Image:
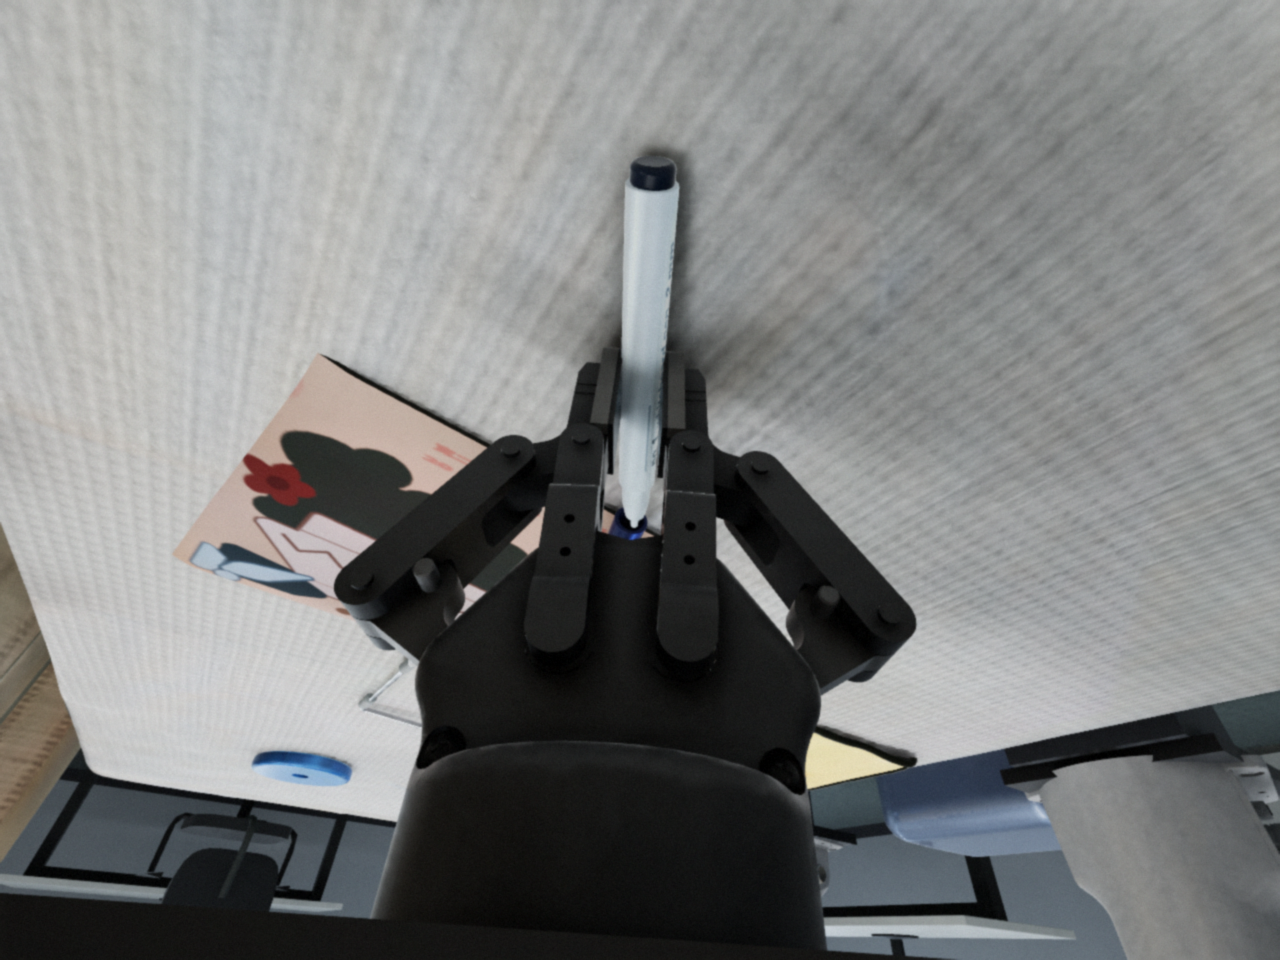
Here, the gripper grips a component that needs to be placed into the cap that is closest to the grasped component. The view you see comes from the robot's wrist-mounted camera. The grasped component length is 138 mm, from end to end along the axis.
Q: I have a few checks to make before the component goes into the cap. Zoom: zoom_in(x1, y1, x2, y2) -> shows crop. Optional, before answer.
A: zoom_in(560, 480, 690, 610)
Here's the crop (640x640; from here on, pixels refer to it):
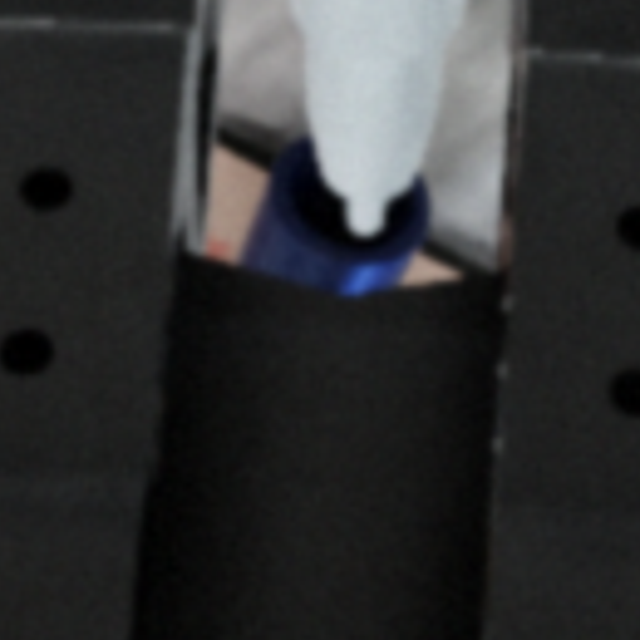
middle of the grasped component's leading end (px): [365, 221]
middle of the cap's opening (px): [351, 194]
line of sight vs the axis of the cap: 39 deg
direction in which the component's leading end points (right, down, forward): [-0.04, 0.71, 0.71]
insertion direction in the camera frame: [-0.27, 0.63, 0.73]
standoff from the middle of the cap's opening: 7 mm
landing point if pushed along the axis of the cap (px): [342, 270]
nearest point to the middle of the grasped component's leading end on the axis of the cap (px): [374, 145]
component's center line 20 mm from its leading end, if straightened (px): [432, 78]
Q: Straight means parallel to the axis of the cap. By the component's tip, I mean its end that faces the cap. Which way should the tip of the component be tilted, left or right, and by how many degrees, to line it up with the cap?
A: Left, 14 degrees
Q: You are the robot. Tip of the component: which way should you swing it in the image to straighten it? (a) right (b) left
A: b
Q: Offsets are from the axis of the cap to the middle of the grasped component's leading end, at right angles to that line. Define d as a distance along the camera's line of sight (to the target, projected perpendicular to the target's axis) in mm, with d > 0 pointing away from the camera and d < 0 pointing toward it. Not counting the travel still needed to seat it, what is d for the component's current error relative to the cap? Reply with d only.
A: -8
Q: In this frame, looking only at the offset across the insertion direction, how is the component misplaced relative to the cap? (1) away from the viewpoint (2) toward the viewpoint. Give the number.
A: 2
